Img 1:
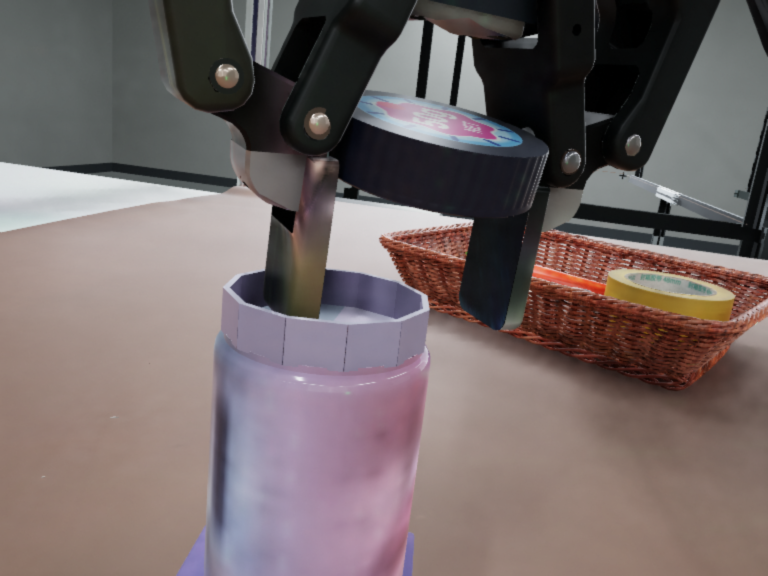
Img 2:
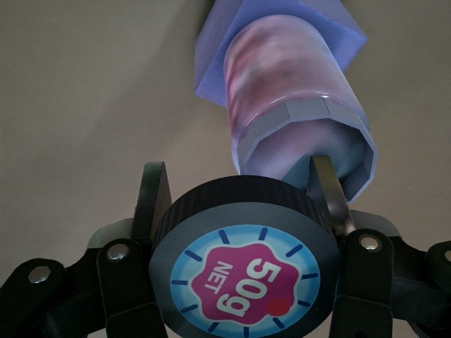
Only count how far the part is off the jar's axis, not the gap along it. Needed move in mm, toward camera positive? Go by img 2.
2.0 mm
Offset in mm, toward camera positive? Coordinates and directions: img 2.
-2.0 mm
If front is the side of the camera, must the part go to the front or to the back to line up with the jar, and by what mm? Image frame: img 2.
To the front, 2.0 mm.
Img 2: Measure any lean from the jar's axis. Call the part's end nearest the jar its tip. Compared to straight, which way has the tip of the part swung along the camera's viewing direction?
Away from the camera
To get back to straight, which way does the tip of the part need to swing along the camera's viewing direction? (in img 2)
Toward the camera
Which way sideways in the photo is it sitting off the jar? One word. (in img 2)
left
